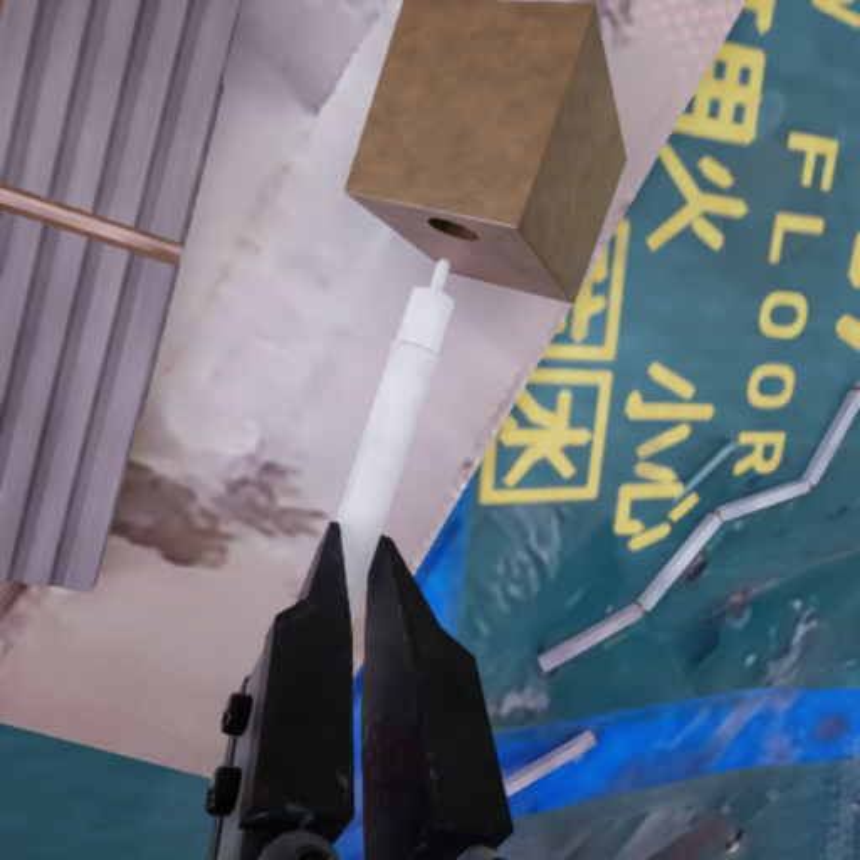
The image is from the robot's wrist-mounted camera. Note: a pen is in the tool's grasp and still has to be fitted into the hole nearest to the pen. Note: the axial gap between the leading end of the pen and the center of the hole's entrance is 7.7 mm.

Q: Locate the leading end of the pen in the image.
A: [445, 259]

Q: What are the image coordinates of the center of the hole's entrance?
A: [453, 230]

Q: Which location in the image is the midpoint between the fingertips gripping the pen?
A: [354, 532]

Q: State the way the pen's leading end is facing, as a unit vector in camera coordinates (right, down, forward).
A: [0.31, -0.95, 0.05]

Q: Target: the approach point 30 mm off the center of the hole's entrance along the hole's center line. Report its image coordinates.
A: [411, 357]

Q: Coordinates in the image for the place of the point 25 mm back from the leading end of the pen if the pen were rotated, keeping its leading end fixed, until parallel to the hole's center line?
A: [409, 368]

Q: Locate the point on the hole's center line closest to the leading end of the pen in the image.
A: [442, 263]

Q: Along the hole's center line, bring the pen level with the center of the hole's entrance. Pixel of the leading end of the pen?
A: [456, 225]

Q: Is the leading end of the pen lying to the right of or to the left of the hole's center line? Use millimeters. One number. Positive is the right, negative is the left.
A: 0.3

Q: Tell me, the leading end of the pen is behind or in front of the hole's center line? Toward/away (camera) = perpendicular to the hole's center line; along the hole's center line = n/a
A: in front

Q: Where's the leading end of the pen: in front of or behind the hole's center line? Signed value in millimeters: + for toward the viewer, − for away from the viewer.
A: 5.0

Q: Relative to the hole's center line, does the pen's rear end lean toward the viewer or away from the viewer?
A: toward

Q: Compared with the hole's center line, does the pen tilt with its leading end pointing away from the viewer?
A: yes

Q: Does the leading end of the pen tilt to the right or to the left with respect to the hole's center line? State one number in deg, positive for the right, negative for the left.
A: 0

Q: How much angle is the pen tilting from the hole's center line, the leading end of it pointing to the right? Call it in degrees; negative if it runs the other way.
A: 0
